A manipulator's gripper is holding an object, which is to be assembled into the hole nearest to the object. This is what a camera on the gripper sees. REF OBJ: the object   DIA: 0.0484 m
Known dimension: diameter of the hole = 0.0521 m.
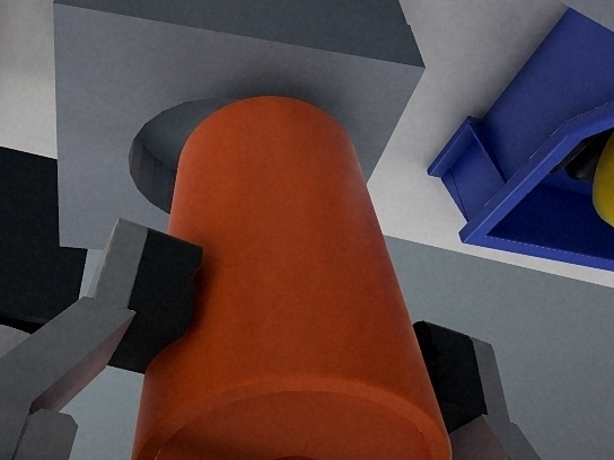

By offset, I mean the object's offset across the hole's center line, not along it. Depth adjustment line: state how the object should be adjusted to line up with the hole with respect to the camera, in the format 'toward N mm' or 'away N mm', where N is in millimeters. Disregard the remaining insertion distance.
away 9.7 mm

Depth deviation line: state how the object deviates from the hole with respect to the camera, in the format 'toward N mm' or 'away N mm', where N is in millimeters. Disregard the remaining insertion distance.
toward 9.7 mm

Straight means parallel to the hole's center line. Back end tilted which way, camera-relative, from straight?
Toward the camera.

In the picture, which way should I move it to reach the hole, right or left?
left
